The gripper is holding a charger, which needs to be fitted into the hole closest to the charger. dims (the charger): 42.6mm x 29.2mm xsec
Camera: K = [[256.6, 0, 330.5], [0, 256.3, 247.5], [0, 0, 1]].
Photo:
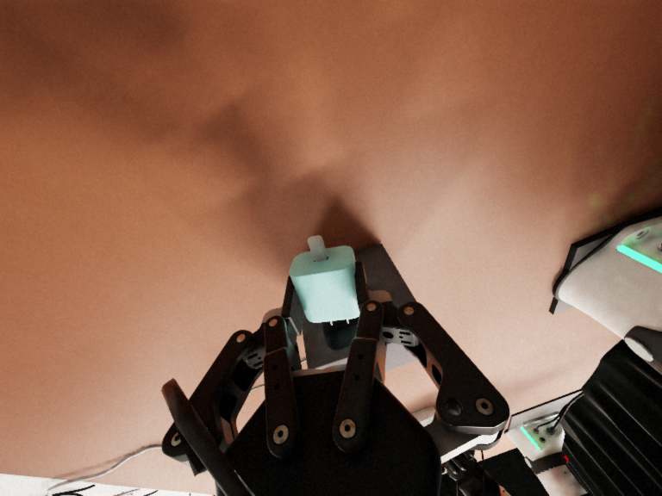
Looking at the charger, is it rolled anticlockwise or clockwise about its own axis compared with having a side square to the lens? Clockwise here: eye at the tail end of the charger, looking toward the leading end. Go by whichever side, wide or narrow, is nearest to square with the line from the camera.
Clockwise
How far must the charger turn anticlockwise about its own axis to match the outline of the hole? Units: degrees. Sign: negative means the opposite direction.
15
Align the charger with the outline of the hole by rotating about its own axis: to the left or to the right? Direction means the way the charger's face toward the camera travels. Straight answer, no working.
Right
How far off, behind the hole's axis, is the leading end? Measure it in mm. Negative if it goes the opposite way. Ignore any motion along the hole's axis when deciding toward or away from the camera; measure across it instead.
-4.3
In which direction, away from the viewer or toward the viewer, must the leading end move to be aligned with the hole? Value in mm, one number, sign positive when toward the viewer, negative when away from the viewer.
-4.3
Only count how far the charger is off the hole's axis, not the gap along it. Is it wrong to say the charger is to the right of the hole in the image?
Yes
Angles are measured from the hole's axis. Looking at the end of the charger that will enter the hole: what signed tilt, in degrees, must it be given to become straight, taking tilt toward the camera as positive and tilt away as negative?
-12°
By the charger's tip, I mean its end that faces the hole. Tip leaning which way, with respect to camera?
Toward the camera.
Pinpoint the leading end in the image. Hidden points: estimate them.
(340, 321)
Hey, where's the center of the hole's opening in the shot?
(351, 325)
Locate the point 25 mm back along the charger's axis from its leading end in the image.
(332, 296)
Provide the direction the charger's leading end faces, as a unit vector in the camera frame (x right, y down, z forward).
[0.24, 0.85, 0.47]
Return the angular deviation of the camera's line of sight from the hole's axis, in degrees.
32°
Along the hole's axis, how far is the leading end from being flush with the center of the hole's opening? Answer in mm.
17.0 mm
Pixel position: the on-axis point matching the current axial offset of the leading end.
(347, 313)
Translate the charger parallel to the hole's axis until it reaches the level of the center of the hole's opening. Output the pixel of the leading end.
(344, 333)
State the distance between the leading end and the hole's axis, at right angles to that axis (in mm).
8.3 mm
